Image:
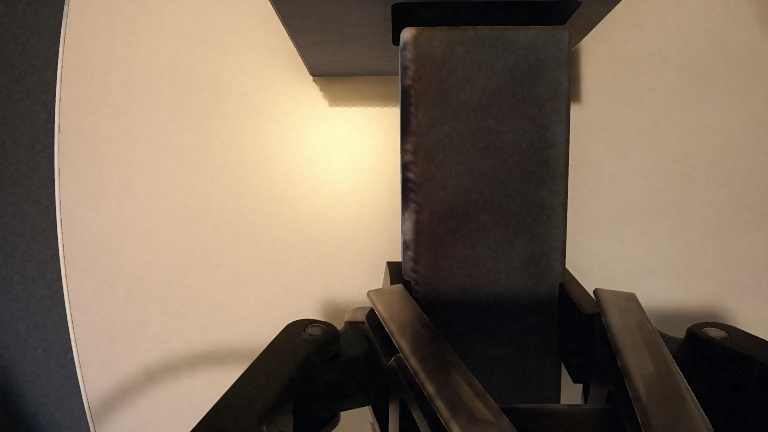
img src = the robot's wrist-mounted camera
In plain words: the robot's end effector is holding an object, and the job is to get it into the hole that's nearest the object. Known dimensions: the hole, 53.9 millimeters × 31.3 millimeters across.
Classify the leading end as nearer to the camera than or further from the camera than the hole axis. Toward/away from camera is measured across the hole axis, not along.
Further
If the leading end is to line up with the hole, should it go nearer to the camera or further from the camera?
Nearer
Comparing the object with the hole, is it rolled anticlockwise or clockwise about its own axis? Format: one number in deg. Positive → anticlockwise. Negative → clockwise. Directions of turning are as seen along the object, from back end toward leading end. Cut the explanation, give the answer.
0
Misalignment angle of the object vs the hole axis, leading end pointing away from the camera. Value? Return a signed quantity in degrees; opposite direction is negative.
-8
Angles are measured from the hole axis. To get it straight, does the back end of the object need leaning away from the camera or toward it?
Toward the camera
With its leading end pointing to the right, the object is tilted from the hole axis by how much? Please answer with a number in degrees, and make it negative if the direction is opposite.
1
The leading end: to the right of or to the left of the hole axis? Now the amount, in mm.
0.2 mm right
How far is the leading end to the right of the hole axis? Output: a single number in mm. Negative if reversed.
0.2
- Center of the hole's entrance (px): (477,25)
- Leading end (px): (478,36)
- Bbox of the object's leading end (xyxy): [399, 22, 574, 47]
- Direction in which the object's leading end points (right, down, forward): [-0.01, -0.99, -0.12]
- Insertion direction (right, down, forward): [0.00, -1.00, 0.03]
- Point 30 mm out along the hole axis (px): (478,121)
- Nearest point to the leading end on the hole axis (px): (478,33)
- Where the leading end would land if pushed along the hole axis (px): (478,28)
